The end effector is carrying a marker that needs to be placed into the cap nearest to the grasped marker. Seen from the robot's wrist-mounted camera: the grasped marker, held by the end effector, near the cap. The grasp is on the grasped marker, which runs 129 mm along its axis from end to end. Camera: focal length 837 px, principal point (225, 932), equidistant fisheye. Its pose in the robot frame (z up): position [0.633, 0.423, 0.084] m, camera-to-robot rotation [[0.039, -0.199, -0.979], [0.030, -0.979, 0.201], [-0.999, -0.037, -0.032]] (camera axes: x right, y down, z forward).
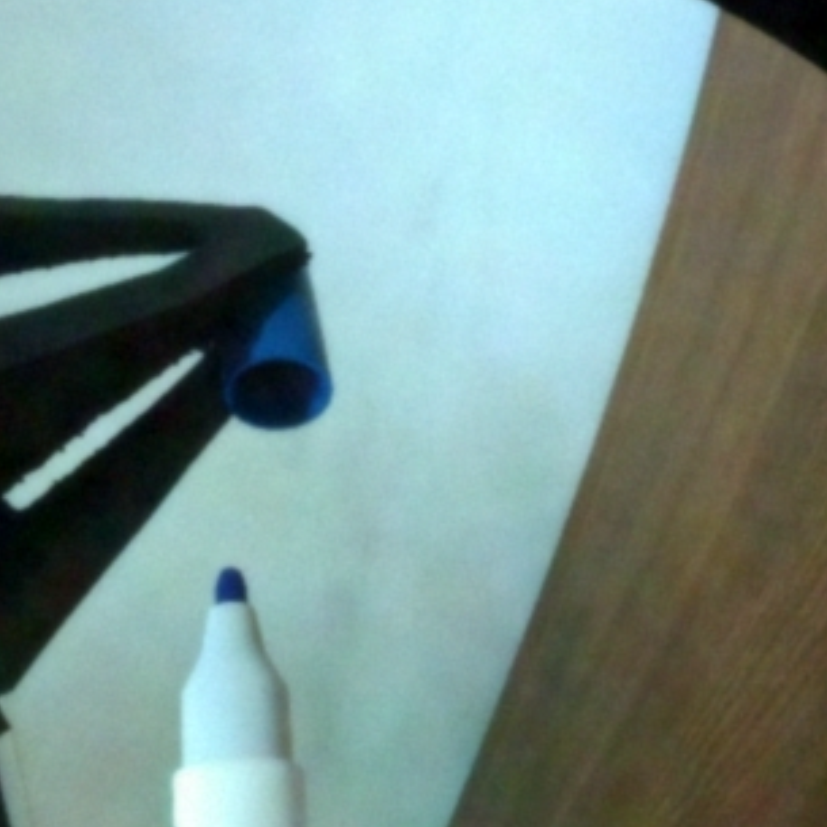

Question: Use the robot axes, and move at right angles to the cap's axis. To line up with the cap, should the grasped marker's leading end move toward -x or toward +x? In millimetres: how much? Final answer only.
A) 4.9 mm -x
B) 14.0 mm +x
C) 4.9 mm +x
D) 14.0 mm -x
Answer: C
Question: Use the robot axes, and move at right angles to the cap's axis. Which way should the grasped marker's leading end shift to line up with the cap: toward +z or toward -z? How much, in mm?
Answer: -z, 7.5 mm
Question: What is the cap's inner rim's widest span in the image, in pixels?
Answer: 96 px
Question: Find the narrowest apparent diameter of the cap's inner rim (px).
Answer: 67 px
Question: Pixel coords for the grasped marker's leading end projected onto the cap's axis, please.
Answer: (293, 544)
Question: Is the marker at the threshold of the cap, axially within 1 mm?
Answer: no
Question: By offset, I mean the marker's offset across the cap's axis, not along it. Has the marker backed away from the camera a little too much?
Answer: Yes
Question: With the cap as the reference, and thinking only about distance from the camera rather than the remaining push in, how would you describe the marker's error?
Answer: Further from the camera than the target
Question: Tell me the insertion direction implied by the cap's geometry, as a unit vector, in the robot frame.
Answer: [0.00, 1.00, 0.06]
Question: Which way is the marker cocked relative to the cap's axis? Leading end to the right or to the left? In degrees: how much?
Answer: 0°
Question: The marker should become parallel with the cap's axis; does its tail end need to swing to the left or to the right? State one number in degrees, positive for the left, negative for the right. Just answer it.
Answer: 0
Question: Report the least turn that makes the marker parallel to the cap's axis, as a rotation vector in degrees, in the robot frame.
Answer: [0, 0, 7]
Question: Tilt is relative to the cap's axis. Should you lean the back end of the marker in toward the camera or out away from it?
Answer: toward
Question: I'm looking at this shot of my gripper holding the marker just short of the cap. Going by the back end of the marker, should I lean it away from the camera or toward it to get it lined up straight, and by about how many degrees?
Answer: Toward the camera, 7°
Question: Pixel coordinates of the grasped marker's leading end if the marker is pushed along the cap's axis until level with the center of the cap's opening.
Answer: (223, 416)
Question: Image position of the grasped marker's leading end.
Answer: (230, 567)
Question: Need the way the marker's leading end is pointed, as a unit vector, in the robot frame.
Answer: [0.13, 0.99, 0.07]
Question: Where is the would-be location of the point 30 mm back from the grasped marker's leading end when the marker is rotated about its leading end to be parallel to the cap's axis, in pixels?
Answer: (239, 784)
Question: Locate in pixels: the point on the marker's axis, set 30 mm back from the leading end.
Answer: (239, 794)
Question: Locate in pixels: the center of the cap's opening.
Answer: (278, 394)
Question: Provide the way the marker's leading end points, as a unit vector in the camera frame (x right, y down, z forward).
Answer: [-0.03, -1.00, 0.07]
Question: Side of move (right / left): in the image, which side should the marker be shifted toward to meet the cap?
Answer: Right
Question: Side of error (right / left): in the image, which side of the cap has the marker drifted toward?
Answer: Left
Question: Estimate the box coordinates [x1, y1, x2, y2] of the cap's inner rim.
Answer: [230, 359, 326, 426]
